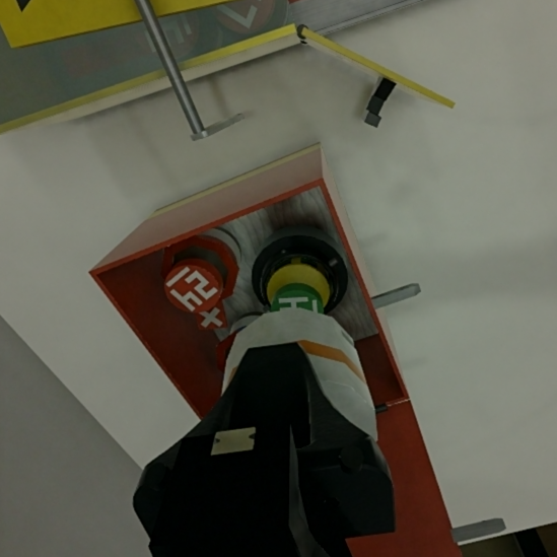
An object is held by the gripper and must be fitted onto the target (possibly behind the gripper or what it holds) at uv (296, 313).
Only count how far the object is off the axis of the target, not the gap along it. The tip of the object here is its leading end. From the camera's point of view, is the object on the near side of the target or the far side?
The near side.
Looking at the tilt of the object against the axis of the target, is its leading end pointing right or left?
Left
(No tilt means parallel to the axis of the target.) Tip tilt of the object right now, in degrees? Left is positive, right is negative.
+6°
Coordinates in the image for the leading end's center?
(292, 362)
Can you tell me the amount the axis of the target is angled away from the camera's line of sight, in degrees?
33
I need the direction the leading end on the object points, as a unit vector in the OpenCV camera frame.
[-0.12, -0.46, 0.88]
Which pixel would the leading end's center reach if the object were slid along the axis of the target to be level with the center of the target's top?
(296, 308)
